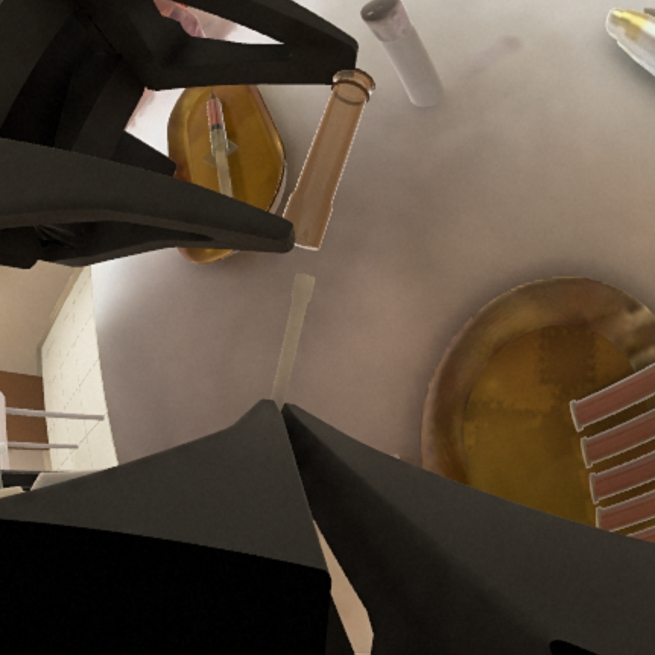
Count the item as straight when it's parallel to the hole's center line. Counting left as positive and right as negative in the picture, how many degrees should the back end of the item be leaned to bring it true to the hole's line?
4°
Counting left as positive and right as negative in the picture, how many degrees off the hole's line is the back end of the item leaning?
-4°
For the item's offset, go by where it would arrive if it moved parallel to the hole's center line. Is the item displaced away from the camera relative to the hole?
Yes
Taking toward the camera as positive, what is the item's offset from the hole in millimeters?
-3.2 mm
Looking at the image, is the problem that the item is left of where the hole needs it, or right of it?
It's right of it.
